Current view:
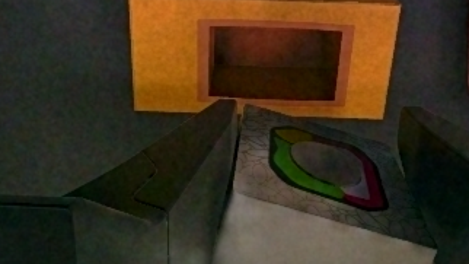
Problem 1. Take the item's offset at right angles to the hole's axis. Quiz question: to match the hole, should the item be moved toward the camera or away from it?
Toward it
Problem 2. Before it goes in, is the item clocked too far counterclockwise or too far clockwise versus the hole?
clockwise
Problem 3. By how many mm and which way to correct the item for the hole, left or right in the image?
5.3 mm left
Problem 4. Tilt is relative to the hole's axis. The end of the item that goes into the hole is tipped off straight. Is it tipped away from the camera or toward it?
away
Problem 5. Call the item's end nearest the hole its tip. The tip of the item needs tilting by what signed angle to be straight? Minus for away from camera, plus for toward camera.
+9°
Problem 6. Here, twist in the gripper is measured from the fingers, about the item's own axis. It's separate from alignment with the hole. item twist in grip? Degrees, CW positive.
+15°
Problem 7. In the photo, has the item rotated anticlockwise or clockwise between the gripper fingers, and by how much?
It has rotated 15° clockwise between the fingers.
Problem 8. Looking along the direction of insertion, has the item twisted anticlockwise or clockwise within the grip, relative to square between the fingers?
clockwise
